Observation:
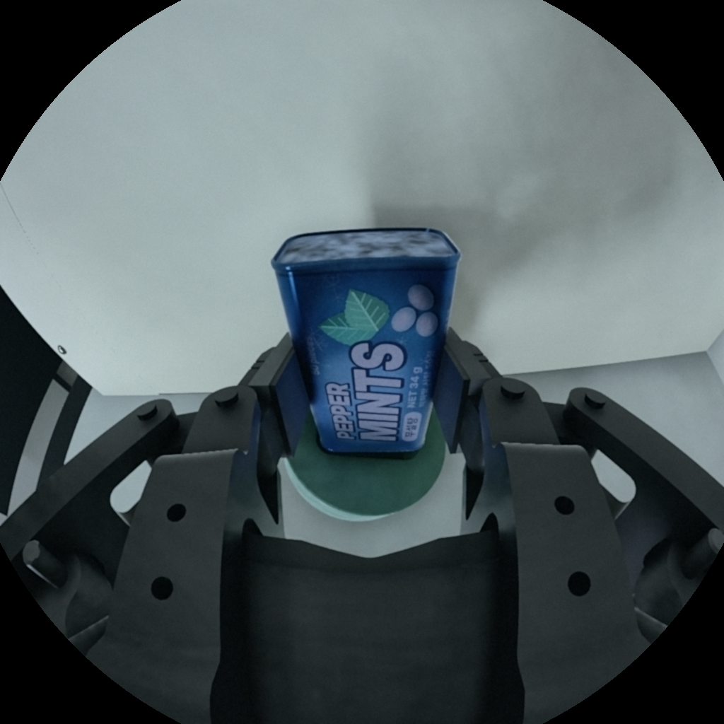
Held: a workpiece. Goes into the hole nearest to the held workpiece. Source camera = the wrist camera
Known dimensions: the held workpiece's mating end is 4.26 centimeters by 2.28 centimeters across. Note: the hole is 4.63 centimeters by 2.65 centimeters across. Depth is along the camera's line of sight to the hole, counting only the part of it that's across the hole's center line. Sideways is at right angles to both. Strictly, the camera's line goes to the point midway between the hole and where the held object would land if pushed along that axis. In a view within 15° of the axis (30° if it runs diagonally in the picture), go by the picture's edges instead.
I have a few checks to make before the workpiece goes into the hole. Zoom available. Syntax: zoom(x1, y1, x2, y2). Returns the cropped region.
zoom(230, 190, 560, 520)
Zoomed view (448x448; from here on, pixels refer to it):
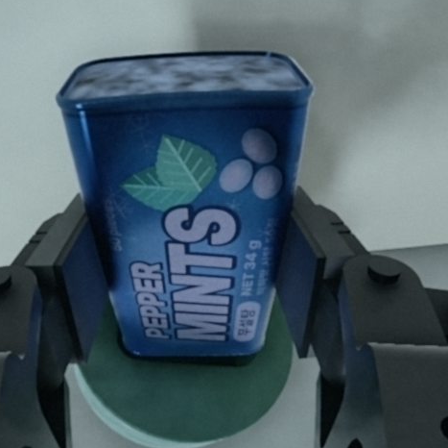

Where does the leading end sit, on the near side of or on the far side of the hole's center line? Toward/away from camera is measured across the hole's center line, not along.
near side

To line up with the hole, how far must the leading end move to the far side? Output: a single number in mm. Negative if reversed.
2

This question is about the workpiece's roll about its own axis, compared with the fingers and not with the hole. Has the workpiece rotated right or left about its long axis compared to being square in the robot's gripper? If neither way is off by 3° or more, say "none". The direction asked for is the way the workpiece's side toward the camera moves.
none

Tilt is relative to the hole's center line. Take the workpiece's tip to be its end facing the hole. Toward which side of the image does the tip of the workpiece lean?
Right

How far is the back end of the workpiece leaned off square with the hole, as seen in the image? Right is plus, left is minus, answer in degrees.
-16.8°

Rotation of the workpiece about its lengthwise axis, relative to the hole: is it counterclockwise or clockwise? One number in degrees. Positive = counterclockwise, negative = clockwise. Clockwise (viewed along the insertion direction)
-1.2

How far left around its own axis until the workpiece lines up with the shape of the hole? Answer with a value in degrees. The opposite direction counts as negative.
-1.2

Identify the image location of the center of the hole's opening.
(189, 325)

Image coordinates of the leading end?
(193, 323)

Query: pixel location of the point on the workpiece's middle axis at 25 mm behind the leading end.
(193, 271)

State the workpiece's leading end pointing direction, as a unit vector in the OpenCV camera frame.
[0.03, 0.72, 0.69]

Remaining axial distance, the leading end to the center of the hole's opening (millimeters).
7 mm

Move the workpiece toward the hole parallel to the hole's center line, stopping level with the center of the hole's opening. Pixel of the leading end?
(187, 332)

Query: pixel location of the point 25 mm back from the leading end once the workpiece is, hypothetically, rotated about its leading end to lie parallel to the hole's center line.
(218, 284)
